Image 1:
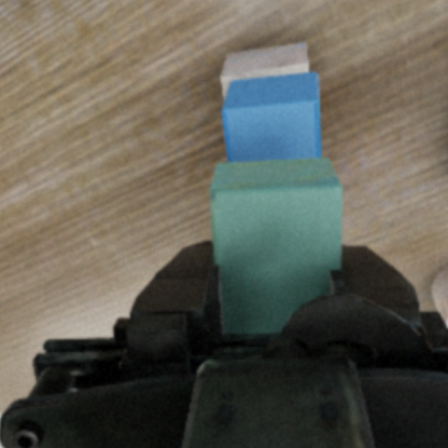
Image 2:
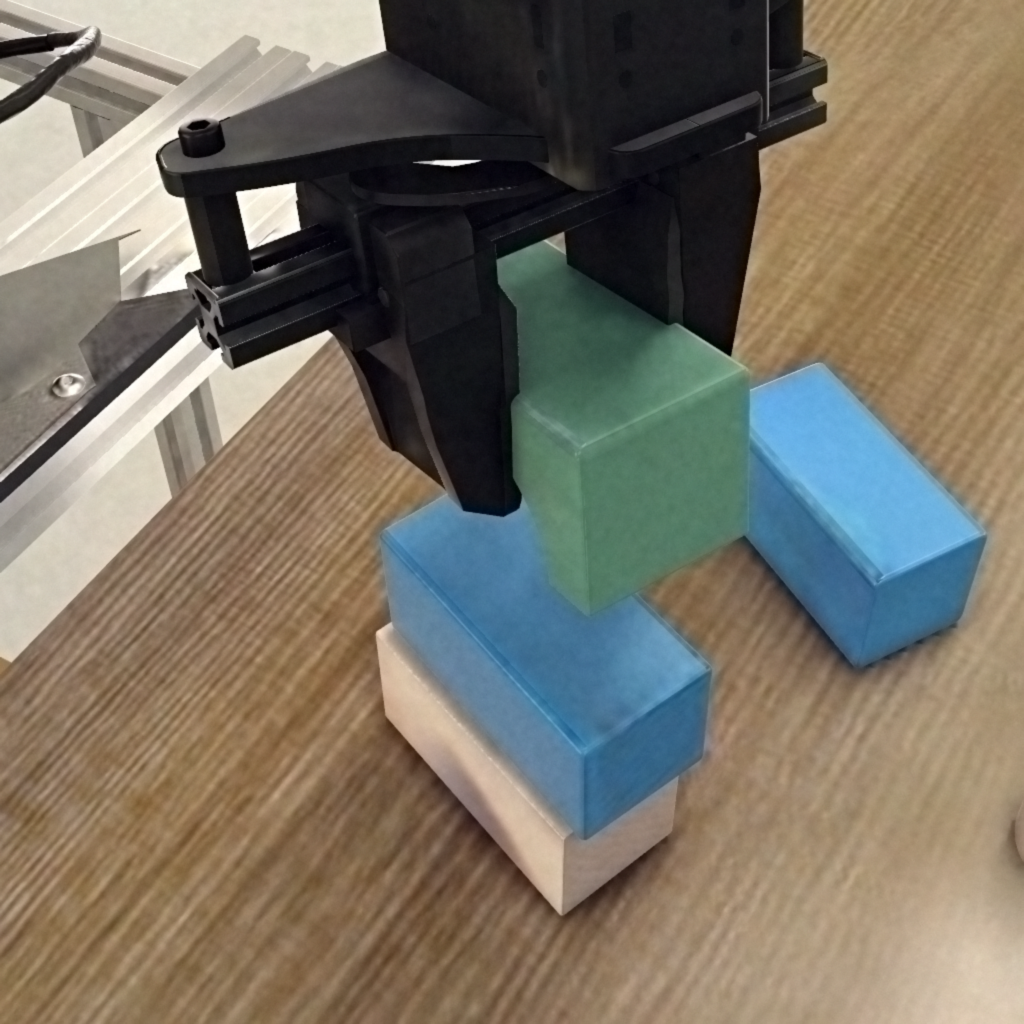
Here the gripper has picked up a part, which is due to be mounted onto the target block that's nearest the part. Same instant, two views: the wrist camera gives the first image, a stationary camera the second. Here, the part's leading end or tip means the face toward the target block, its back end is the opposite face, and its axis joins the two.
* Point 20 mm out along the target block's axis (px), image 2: (539, 521)
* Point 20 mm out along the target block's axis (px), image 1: (276, 229)
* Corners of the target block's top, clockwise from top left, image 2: (373, 529), (503, 459), (719, 667), (582, 756)
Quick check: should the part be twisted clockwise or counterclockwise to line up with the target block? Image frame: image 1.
counterclockwise
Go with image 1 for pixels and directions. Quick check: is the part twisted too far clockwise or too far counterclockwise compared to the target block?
clockwise
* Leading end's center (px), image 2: (554, 480)
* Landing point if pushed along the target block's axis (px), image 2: (553, 612)
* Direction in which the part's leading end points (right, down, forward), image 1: [0.04, -0.38, 0.92]
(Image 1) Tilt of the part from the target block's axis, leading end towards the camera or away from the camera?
Away
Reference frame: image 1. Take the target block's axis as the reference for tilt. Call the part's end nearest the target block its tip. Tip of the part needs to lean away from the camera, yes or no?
No
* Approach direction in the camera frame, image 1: [0.05, -0.55, 0.83]
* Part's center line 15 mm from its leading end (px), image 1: (275, 289)
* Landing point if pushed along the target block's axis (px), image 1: (277, 212)
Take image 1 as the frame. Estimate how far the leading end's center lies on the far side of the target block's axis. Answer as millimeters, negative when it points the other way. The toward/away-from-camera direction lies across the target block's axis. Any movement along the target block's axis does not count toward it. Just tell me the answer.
4.5
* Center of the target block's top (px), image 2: (539, 595)
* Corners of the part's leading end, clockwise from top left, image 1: (215, 161), (329, 156), (329, 364), (228, 366)
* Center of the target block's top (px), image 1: (277, 199)
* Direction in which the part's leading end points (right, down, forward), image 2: [0.10, 0.78, 0.62]
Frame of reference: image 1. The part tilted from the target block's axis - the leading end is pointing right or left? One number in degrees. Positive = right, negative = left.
-1
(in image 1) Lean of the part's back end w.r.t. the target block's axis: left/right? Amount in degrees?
1 deg right
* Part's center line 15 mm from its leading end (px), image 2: (545, 403)
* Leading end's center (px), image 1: (275, 268)
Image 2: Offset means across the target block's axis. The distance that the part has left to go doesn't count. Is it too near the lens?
Yes
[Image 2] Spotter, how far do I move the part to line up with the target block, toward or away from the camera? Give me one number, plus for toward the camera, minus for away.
-3.8 mm
